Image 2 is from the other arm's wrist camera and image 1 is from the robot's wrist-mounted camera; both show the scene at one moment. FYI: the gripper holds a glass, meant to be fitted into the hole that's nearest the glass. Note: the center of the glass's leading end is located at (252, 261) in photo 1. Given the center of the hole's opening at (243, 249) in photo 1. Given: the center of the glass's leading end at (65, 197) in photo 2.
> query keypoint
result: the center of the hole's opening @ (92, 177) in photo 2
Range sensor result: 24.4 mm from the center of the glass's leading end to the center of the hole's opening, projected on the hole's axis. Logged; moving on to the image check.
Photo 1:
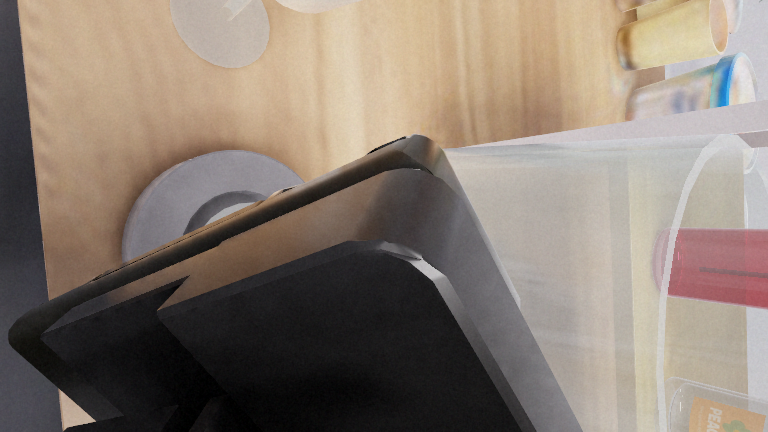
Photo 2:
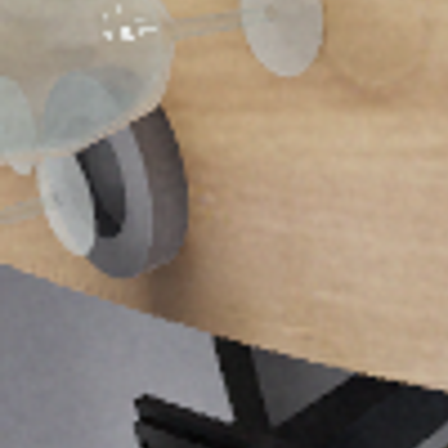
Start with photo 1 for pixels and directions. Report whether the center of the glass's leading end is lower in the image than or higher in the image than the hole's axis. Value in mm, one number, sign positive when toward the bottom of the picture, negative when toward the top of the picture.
+5
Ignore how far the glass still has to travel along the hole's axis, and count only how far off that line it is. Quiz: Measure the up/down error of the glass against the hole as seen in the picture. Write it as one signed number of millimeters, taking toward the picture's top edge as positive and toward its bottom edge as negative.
-5 mm
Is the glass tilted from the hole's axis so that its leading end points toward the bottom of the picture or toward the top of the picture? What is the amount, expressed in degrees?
Down, 1 deg
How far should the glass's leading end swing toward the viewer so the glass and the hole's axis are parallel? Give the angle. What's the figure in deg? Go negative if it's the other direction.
+1
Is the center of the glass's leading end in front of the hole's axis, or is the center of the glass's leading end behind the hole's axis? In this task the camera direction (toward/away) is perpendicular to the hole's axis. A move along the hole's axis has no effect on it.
In front
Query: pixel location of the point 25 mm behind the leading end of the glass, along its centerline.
(272, 264)
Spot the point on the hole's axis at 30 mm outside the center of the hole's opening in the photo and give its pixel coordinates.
(265, 252)
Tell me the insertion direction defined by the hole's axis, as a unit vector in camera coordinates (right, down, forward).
[-0.62, 0.00, 0.79]
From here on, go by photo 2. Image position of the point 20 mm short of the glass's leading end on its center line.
(36, 206)
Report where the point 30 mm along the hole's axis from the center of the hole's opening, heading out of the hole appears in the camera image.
(51, 189)
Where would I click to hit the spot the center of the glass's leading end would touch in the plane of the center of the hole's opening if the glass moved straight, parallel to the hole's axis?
(98, 187)
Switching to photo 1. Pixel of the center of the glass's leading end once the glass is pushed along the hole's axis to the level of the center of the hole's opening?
(235, 257)
